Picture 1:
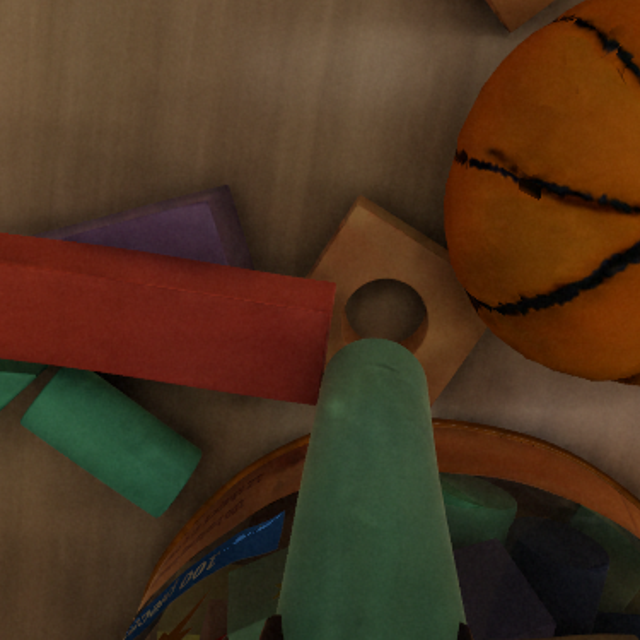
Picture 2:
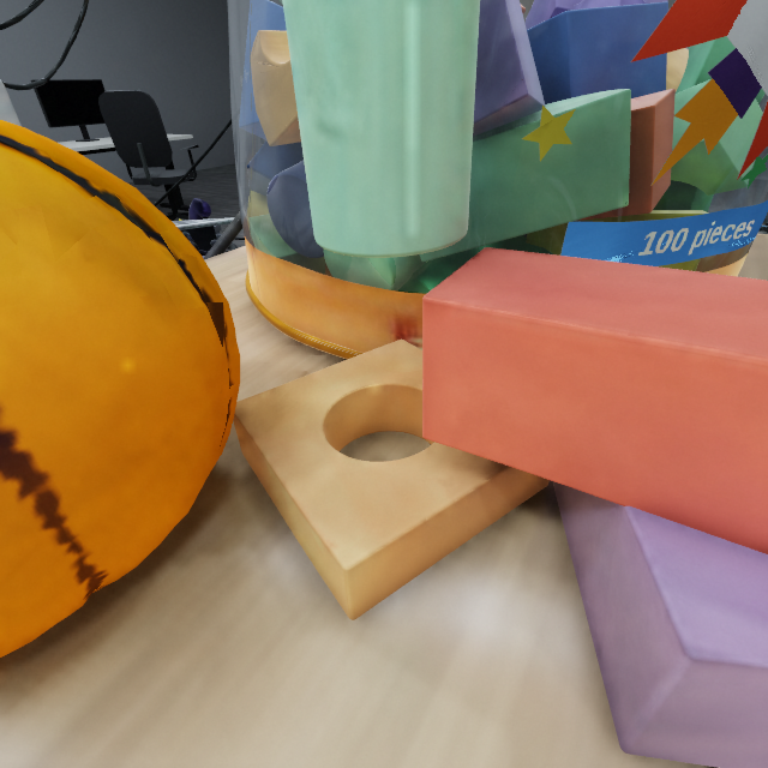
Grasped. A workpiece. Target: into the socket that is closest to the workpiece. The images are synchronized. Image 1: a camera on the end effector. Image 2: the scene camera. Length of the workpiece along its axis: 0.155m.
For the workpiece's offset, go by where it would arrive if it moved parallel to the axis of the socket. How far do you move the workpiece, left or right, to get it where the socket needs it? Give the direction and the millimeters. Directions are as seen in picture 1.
3 mm right
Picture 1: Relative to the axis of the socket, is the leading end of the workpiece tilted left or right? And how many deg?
left, 1°
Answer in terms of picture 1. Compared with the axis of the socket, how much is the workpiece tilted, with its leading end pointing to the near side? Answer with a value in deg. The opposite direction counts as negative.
-1
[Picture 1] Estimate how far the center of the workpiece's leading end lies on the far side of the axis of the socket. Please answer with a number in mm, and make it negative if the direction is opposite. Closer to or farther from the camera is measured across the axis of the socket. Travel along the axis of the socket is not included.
+2
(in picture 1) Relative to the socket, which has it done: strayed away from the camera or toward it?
away
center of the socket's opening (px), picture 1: (384, 321)
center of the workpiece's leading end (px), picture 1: (374, 386)
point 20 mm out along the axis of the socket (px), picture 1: (383, 340)
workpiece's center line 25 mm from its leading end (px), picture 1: (373, 421)
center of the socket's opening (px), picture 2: (385, 418)
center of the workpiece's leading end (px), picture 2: (390, 234)
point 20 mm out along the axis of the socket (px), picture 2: (382, 363)
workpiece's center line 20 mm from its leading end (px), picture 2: (386, 141)
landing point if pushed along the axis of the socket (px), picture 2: (395, 416)
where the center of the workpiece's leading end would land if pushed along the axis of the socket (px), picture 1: (377, 326)
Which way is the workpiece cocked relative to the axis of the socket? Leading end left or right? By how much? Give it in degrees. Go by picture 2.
right, 1°
